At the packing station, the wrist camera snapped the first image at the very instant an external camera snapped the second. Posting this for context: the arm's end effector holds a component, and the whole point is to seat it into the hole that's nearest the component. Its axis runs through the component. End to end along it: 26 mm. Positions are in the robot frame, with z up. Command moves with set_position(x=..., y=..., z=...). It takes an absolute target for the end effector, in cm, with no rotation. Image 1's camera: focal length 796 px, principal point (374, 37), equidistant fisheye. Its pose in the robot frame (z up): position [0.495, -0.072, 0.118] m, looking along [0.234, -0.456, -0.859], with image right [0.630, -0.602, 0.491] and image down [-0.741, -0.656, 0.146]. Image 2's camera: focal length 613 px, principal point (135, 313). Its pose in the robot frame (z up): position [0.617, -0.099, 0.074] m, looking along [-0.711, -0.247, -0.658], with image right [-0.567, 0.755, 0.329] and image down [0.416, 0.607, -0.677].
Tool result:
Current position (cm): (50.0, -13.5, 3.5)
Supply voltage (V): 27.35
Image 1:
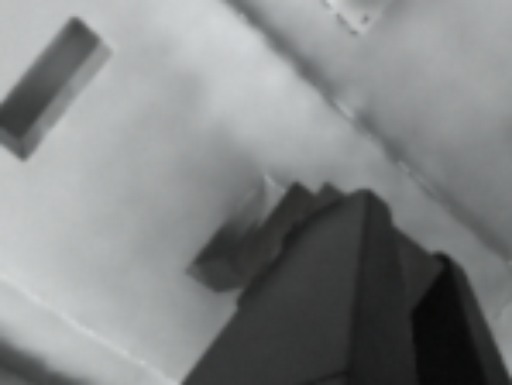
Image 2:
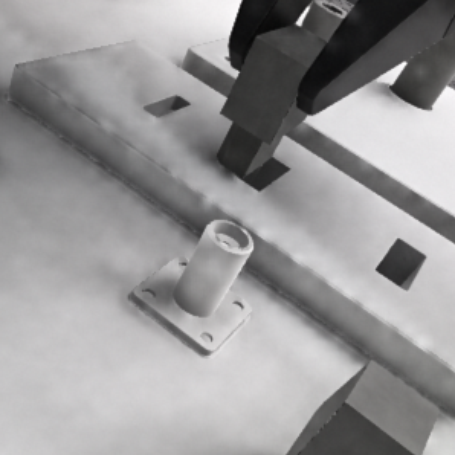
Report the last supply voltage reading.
27.35 V
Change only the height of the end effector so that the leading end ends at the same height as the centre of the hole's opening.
set_position(x=50.0, y=-13.5, z=3.3)
